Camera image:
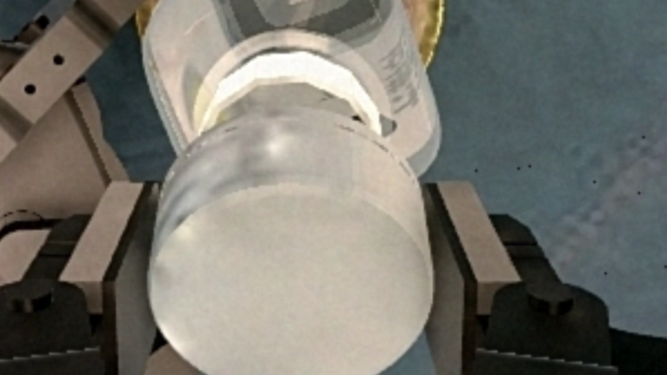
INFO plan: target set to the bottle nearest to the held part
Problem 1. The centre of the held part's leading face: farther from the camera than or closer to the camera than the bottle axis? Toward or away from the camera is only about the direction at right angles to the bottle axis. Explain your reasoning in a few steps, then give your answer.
Leading end at [290, 216], bottle at [289, 165]
Gap along the axis ≈ 27.4 mm
Pushed straight on, it lands at [292, 152]
Its miss has a component of 13.9 px closer to the camera
Scale that way ≈ 5.2 px/mm
Offset = 13.9 / 5.2 = 2.7 mm
So: Closer

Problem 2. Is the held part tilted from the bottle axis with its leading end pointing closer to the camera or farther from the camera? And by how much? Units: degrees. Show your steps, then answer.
Leading end at [290, 216]
10 mm back along its center line: [290, 260]
If it were straight, that would be at [290, 246]
The difference has a component of 14.9 px farther from the camera
At about 6.29 px/mm, that's 14.9 / 6.29 = 2.4 mm
Its tail end leans asin(2.4 / 10) = 14° that way, so its leading end points closer to the camera
So: Closer, 14°

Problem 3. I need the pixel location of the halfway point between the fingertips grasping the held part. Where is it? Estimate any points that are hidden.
[290, 257]
